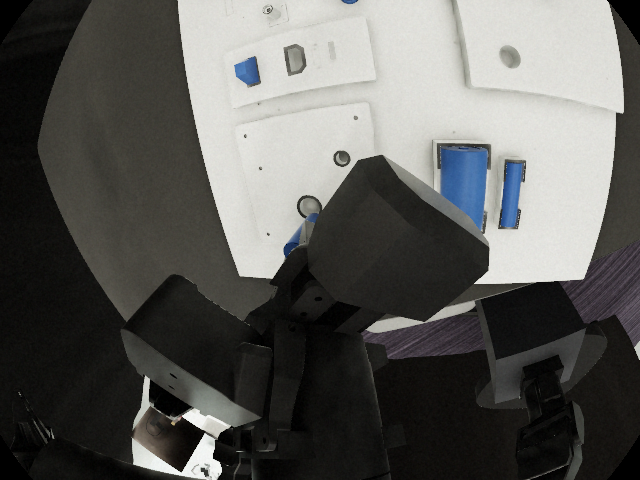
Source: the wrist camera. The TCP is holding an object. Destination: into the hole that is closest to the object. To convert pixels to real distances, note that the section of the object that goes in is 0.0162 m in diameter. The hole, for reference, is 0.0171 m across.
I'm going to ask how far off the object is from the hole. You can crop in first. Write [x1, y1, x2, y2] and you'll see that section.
[250, 170, 350, 270]
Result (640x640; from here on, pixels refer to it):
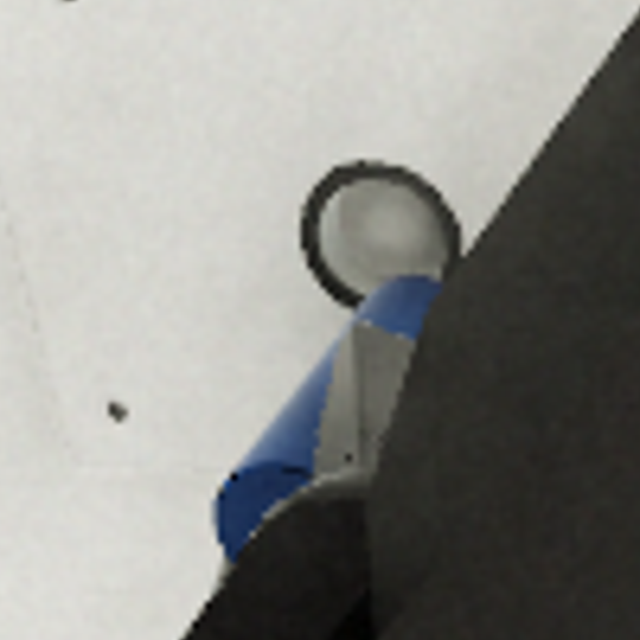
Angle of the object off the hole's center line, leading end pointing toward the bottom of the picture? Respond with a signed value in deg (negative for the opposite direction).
0
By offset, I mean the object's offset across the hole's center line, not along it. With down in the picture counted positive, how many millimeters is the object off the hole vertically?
10.3 mm
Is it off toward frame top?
No
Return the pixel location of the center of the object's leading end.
(420, 331)
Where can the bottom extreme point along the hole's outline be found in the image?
(382, 304)
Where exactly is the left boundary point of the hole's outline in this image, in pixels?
(317, 236)
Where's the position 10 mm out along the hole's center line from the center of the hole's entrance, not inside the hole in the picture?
(355, 272)
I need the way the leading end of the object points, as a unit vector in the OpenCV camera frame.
[0.27, -0.47, 0.84]
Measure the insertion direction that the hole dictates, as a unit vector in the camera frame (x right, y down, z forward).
[0.28, -0.47, 0.84]
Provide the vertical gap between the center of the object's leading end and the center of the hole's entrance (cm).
0.30
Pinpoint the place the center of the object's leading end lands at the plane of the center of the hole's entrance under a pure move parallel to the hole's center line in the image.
(426, 321)
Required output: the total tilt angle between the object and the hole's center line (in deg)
0
